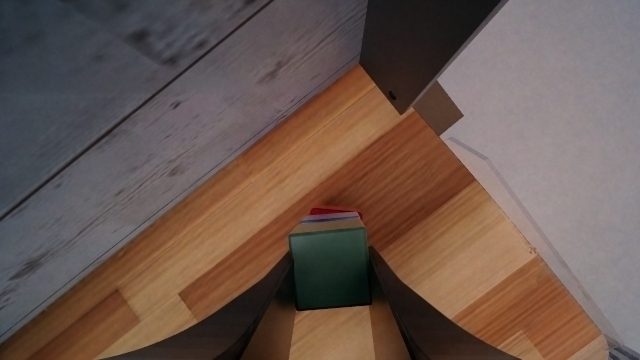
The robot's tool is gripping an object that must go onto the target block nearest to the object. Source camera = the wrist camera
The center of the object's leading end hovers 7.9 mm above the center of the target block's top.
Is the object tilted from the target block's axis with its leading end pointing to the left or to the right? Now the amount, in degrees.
1 degree left

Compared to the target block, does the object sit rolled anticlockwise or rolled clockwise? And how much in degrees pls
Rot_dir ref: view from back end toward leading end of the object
1 degree anticlockwise

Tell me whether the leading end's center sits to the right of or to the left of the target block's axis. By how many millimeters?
0.2 mm right

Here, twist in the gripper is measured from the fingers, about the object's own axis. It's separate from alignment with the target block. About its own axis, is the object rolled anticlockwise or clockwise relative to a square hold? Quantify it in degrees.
6 degrees anticlockwise
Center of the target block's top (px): (332, 249)
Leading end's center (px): (332, 252)
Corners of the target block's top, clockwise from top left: (299, 220), (360, 216), (365, 278), (304, 282)
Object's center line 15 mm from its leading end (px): (331, 260)
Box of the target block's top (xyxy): [299, 216, 365, 282]
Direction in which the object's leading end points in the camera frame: [0.05, 0.00, 1.00]
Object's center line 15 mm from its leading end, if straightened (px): (330, 260)
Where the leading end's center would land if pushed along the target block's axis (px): (332, 249)
